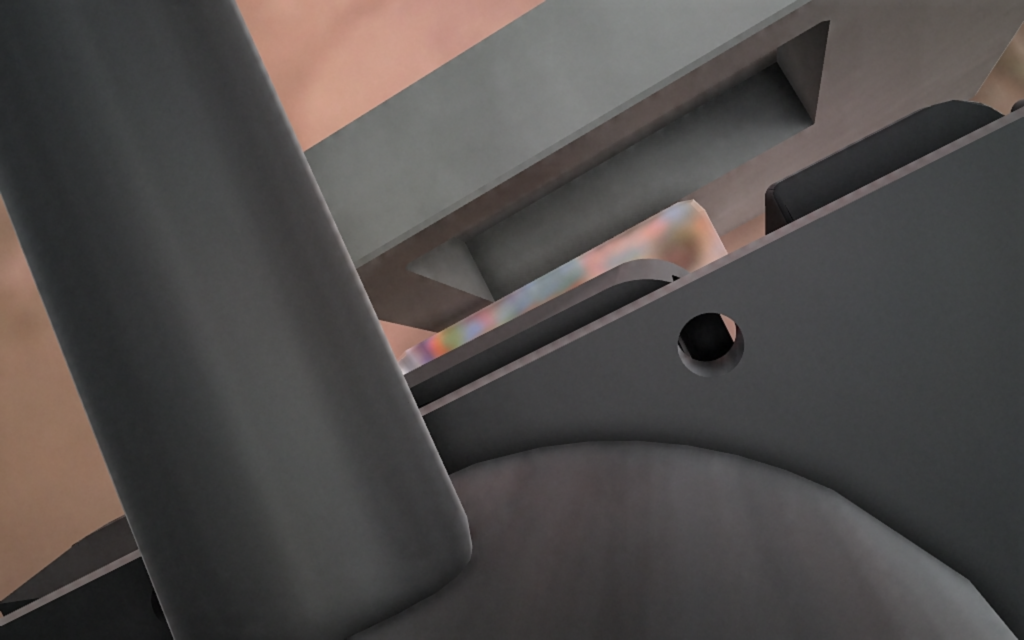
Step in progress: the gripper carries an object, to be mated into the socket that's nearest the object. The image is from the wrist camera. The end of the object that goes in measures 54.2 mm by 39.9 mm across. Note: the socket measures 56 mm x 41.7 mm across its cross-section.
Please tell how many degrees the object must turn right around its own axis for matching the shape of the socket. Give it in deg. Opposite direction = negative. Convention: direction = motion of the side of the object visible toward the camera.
-1
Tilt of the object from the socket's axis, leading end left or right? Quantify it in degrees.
1° right
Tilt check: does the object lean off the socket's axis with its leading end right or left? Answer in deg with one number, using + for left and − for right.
-1
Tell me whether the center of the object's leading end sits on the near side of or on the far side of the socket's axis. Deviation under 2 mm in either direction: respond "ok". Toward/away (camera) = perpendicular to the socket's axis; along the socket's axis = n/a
Far side
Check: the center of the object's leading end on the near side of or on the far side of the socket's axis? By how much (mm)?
35.6 mm to the far side
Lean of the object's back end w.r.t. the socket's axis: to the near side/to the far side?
Near side
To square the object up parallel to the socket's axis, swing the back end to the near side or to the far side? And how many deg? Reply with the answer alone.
4° to the far side
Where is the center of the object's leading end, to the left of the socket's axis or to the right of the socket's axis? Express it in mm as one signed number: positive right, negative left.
-16.7
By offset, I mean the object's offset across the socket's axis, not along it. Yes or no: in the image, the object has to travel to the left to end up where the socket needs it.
No
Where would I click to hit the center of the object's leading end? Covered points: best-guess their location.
(564, 299)
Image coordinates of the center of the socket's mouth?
(631, 187)
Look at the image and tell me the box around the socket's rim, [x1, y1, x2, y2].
[400, 16, 830, 303]
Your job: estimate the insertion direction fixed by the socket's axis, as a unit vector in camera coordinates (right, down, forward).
[-0.44, -0.87, 0.20]
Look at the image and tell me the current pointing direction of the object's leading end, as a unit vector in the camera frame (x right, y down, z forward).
[-0.42, -0.87, 0.26]
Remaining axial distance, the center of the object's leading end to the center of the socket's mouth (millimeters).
2.3 mm
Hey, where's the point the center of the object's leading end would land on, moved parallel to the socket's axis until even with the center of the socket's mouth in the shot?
(558, 287)
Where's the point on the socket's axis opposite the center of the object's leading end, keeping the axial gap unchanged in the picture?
(639, 202)
